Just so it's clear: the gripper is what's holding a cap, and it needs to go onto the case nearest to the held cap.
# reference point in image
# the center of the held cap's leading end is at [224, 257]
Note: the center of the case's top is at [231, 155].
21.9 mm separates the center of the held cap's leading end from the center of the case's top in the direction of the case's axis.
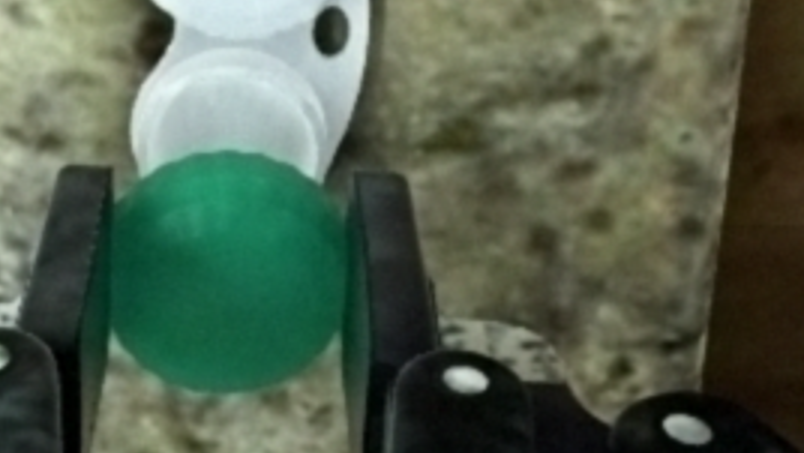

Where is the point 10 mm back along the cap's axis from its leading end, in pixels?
[227, 306]
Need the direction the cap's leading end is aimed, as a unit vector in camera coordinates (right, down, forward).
[-0.03, -0.43, 0.90]
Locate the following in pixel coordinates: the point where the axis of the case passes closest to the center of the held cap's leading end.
[226, 228]
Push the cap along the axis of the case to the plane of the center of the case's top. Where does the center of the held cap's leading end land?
[229, 181]
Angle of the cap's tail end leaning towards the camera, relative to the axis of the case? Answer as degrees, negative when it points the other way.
-6
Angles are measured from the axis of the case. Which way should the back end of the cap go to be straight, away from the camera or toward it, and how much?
Toward the camera, 6 degrees.
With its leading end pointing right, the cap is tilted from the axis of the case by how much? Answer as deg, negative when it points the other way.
-5
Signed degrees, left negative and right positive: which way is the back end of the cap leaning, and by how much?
+5°
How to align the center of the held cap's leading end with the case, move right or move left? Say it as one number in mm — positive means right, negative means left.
0
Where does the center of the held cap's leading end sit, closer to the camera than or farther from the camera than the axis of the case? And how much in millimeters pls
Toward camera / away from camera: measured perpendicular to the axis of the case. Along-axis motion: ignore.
4 mm farther
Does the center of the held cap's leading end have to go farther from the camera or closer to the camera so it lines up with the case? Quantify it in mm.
4 mm closer
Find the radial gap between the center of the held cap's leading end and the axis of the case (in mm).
4
